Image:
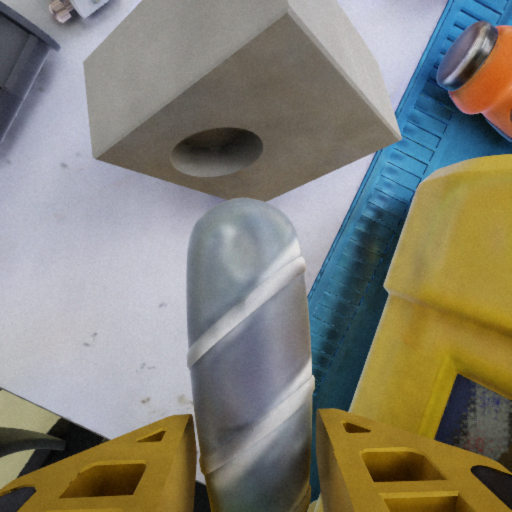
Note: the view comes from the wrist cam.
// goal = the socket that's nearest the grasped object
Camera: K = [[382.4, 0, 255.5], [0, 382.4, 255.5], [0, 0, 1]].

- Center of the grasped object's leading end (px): (241, 201)
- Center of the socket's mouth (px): (217, 154)
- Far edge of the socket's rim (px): (222, 175)
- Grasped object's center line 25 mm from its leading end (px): (247, 313)
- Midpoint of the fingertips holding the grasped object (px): (255, 425)
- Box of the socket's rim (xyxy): [170, 127, 263, 176]
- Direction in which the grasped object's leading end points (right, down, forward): [-0.06, -0.99, 0.14]
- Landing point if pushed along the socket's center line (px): (225, 118)

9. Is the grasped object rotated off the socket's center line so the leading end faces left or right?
Right

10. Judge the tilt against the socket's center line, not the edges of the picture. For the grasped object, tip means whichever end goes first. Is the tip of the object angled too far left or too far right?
Too far right

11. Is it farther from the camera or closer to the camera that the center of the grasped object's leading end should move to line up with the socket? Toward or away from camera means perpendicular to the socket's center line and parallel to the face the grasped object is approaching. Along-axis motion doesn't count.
Farther

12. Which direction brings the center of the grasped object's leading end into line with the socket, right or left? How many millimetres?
3.6 mm left

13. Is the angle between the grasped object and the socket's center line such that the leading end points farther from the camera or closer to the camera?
Closer

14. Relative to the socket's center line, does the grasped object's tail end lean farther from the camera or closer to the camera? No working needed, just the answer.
Farther
